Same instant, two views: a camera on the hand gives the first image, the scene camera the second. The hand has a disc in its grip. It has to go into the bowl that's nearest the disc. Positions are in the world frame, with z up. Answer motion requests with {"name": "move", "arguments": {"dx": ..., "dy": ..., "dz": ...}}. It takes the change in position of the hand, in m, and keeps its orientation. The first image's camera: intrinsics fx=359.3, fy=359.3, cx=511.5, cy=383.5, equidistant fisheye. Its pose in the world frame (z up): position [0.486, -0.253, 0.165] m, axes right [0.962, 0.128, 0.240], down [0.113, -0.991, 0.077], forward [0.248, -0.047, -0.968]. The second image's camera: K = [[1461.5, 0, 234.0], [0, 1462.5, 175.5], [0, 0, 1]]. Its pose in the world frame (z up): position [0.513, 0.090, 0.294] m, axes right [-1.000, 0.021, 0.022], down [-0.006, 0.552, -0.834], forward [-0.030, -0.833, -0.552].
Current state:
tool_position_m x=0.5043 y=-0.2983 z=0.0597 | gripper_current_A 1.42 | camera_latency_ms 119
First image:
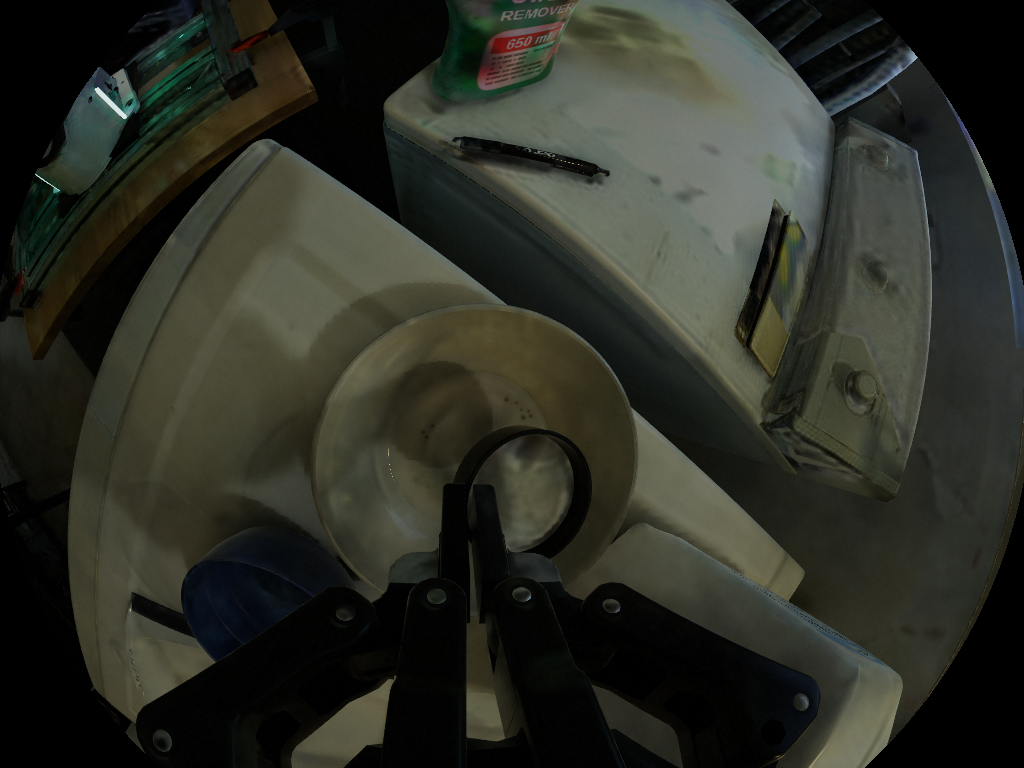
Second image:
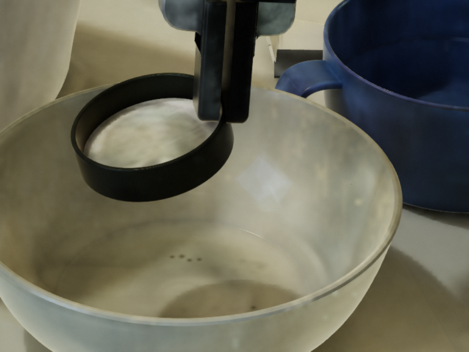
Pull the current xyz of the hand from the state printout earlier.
x=0.5043 y=-0.2983 z=0.0597
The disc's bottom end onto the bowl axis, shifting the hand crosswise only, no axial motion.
{"name": "move", "arguments": {"dx": -0.0082, "dy": -0.0026, "dz": 0.0000}}
